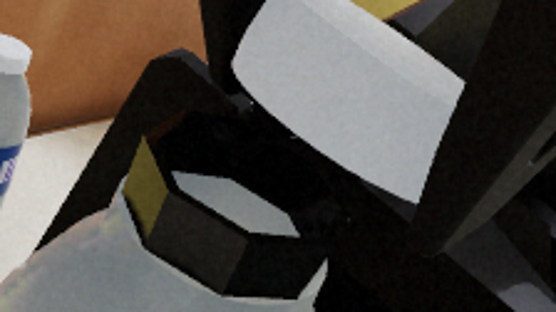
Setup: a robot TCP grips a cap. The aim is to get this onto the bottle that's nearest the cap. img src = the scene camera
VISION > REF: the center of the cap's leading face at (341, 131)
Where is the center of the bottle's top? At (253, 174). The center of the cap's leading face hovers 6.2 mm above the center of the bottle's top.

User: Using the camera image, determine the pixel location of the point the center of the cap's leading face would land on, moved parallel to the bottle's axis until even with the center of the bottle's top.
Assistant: (319, 172)
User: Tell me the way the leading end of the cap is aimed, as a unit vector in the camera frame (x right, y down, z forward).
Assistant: [-0.55, 0.77, 0.33]
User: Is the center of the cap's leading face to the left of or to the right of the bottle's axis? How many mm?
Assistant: 6.6 mm right
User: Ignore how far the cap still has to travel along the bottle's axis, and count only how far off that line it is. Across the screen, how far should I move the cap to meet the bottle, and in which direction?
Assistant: 6.6 mm to the left
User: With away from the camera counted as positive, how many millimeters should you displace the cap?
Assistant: -8.2 mm
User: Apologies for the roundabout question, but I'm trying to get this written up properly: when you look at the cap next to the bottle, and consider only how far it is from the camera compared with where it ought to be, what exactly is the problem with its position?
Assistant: It's too far from the camera
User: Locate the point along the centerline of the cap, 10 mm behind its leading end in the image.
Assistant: (389, 58)
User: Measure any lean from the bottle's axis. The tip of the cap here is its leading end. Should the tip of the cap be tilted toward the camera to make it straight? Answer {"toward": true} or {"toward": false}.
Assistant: {"toward": false}
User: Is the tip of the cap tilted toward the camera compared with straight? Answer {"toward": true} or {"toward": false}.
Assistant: {"toward": true}
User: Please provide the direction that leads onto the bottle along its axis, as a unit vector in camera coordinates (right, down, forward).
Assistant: [-0.45, 0.71, 0.54]
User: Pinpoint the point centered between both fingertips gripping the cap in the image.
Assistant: (344, 154)
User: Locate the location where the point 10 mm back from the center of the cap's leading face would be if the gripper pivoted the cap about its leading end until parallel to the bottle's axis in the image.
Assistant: (381, 58)
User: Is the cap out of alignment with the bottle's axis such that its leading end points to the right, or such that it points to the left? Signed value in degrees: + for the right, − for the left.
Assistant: -5
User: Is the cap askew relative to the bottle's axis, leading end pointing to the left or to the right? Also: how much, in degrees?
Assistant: 5° left
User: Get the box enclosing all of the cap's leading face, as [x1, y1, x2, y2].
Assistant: [231, 57, 445, 208]
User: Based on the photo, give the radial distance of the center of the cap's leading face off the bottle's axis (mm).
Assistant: 10.5
